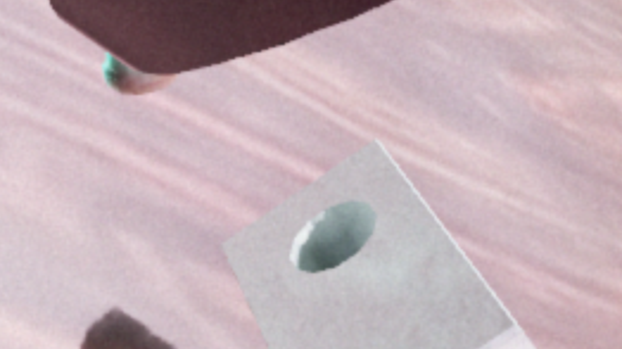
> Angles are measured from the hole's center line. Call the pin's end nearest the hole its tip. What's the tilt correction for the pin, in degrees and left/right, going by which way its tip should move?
25° right
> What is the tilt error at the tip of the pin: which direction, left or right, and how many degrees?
Left, 25°
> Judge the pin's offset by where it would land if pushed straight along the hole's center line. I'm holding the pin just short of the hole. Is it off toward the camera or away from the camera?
It's off away from the camera.
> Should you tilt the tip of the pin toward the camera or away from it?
toward
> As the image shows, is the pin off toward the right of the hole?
No
